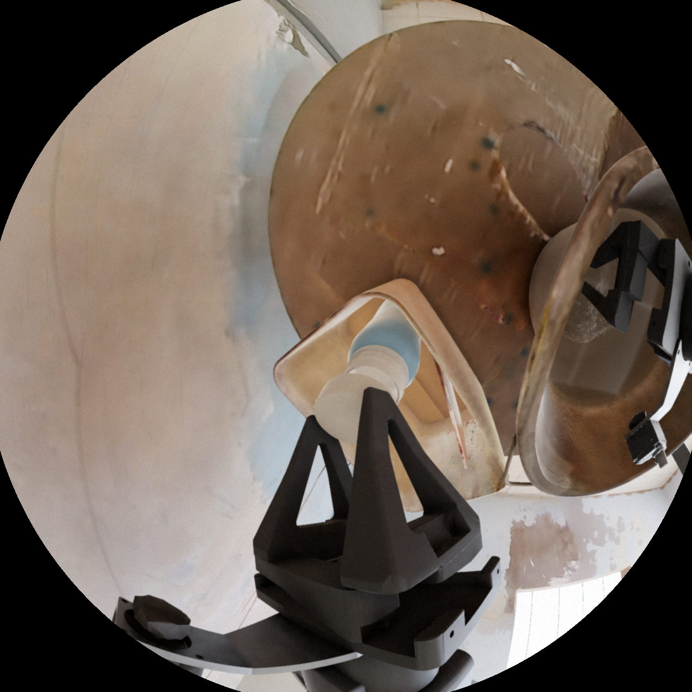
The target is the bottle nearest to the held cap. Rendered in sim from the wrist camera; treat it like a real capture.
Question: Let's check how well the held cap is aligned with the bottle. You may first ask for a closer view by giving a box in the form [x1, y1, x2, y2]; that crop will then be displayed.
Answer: [280, 320, 410, 450]
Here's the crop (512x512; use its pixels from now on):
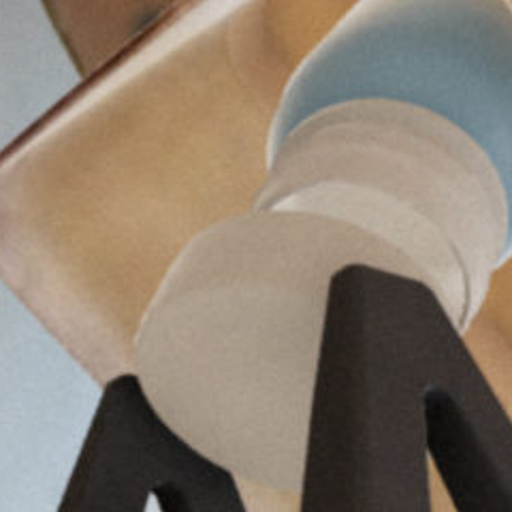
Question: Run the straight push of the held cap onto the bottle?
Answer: Not yet. Tilt the held cap's rear end 4 deg to the left and 6 deg toward the viewer, pivoting on its leading end. Shift the held cap 2.7 mm to the right and 2.6 mm toward the viewer. Then guide it straight on.
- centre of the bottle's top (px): [353, 284]
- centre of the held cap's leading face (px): [311, 328]
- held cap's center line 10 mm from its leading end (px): [290, 382]
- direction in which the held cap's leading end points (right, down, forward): [0.30, -0.53, 0.79]
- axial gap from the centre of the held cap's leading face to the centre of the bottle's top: 9.0 mm
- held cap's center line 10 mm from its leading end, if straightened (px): [288, 375]
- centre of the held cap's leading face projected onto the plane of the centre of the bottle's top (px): [330, 289]
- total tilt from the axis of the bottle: 7 deg
